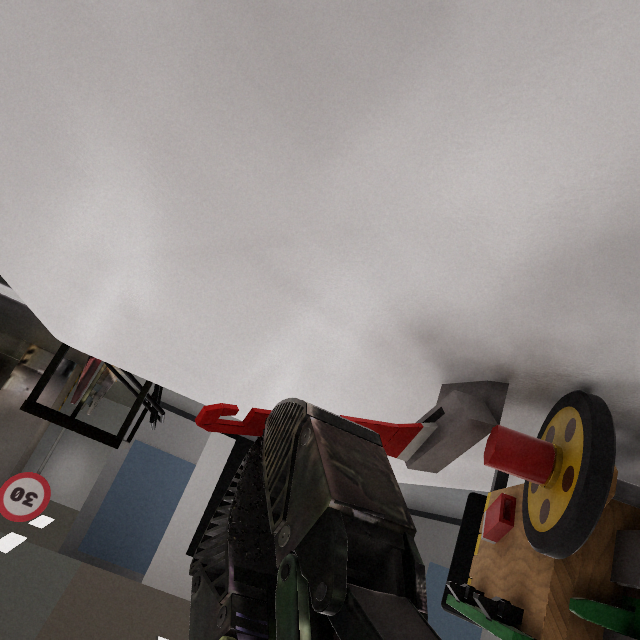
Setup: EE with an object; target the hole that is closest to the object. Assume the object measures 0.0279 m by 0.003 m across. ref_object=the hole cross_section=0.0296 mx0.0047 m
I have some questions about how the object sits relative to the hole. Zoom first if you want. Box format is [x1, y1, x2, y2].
[340, 370, 470, 500]
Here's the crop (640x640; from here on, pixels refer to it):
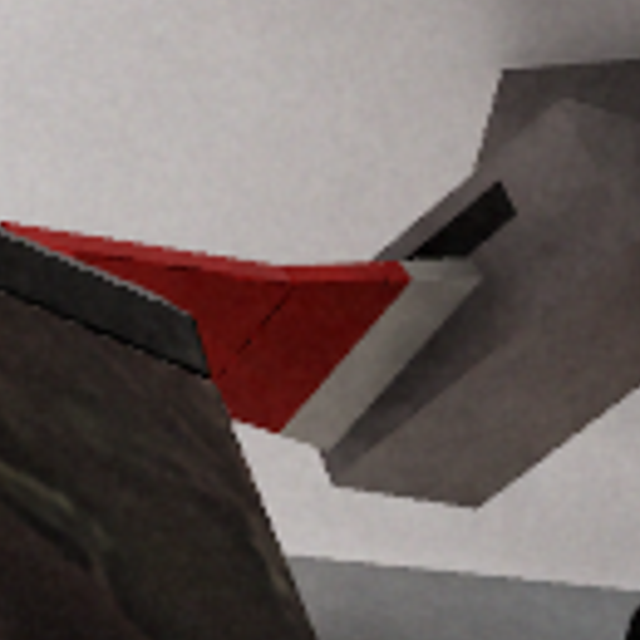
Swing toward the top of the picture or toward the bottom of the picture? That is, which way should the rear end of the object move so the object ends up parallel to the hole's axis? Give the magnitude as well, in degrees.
up, 3 degrees
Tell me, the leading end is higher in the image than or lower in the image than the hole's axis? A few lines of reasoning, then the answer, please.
Leading end at (397, 356), hole at (416, 273)
Gap along the axis ≈ 1.0 mm
Pushed straight in, it lands at (403, 357)
Its miss has a component of 84.4 px toward the bottom of the picture
Scale that way ≈ 9.12 px/mm
Offset = 84.4 / 9.12 = 9.3 mm
So: lower
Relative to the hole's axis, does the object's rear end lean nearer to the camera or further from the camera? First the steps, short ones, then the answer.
If it were straight, the object would be seen about 41° from end-on
It's seen about 33° from end-on
Its rear end leans 41 - 33 = 8° nearer to the camera, so its leading end points further from the camera
So: nearer
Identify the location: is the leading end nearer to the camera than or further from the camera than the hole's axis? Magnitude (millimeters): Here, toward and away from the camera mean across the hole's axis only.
nearer, 0.4 mm
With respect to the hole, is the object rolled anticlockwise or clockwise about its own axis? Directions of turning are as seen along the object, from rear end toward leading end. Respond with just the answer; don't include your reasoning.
anticlockwise
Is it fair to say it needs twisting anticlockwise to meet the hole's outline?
No
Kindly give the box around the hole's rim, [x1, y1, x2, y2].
[320, 179, 517, 364]
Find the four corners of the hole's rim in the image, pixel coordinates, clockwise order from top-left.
(320, 329), (499, 179), (517, 214), (335, 364)
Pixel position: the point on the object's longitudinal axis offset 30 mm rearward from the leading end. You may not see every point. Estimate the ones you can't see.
(235, 336)
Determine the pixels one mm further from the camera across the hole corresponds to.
7.0
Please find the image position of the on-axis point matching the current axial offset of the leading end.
(410, 272)
